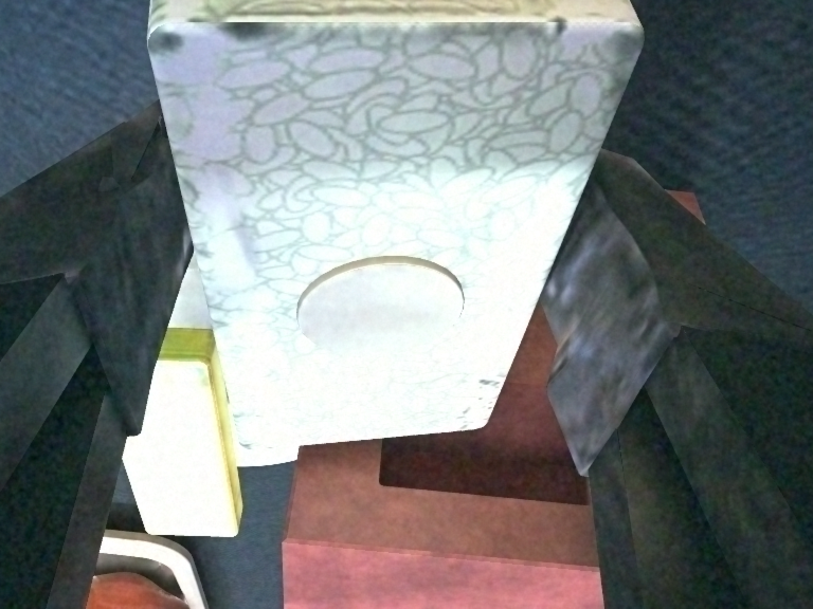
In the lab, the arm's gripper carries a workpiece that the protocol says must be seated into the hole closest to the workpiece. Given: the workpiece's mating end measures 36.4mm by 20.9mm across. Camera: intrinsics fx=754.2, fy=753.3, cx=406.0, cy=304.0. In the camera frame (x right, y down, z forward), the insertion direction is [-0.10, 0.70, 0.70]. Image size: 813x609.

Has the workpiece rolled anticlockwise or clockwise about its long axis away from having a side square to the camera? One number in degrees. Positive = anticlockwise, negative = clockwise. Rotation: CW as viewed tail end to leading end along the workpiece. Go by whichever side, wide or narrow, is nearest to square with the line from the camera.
8

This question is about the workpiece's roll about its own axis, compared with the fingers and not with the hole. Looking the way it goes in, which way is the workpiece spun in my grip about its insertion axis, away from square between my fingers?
Counterclockwise

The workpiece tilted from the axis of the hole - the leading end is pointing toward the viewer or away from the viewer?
away

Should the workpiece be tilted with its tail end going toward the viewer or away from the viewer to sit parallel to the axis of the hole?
away

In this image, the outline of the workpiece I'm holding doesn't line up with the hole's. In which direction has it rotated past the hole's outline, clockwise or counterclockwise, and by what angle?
Counterclockwise, 11°.

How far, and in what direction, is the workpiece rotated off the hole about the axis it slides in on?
11 degrees counterclockwise

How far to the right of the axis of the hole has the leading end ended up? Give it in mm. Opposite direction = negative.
-24

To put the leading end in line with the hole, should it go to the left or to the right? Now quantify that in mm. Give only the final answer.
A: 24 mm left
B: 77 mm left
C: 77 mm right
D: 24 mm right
D

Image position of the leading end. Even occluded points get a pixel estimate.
(359, 378)

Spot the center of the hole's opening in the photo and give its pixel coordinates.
(501, 435)

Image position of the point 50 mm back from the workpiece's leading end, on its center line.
(371, 136)

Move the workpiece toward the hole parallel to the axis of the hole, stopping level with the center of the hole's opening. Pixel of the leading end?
(356, 410)

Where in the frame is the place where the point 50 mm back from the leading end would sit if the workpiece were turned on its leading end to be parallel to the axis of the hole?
(386, 82)

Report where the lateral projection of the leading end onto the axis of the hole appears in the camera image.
(511, 404)
